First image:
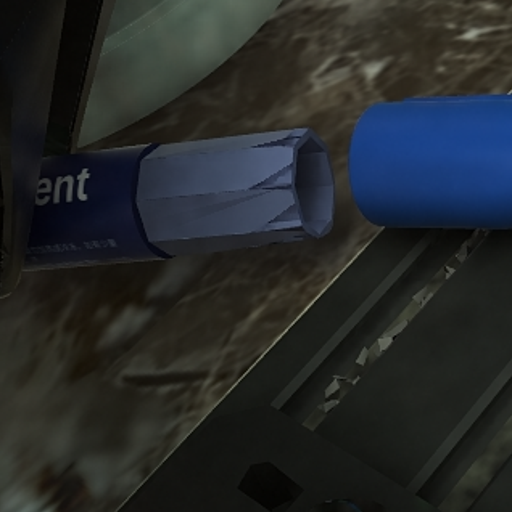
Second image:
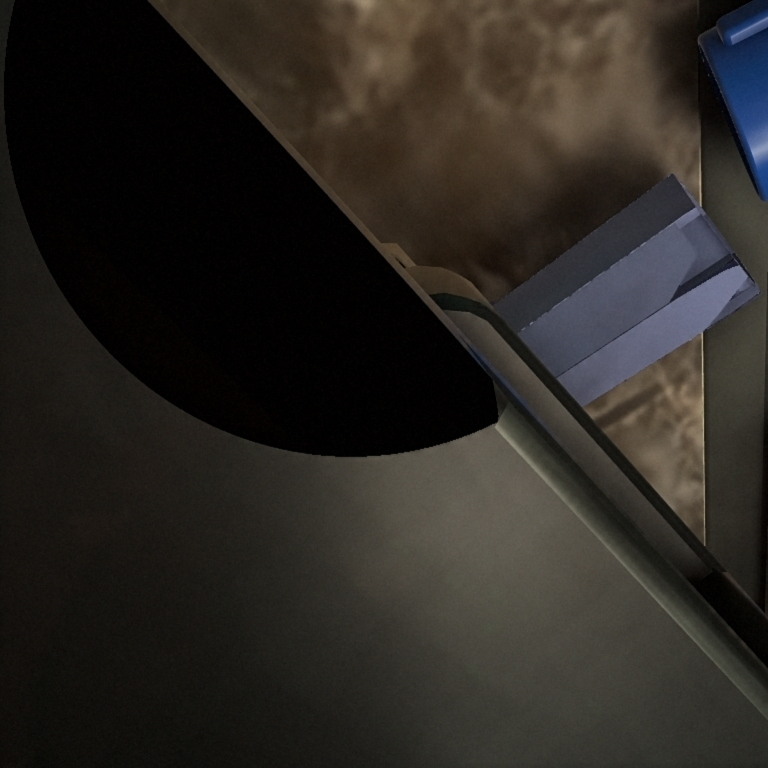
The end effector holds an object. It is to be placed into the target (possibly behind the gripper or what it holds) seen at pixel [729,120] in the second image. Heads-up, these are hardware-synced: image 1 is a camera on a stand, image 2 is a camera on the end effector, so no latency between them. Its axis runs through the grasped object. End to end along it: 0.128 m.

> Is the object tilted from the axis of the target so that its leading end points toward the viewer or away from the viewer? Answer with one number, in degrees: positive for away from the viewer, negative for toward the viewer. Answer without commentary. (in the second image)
0

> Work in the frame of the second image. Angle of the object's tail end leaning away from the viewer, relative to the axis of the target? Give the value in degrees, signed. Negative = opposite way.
0

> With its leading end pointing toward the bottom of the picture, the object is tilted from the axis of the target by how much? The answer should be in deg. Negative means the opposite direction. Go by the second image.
-13

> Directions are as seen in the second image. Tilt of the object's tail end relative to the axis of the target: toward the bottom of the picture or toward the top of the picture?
down
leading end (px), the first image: (315, 184)
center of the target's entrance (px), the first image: (381, 164)
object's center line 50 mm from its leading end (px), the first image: (52, 212)
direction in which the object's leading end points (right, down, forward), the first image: [0.95, -0.09, -0.31]
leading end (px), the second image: (718, 232)
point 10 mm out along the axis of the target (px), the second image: (646, 160)
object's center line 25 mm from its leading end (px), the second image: (547, 348)
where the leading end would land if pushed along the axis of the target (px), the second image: (766, 212)
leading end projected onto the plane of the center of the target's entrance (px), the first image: (343, 184)
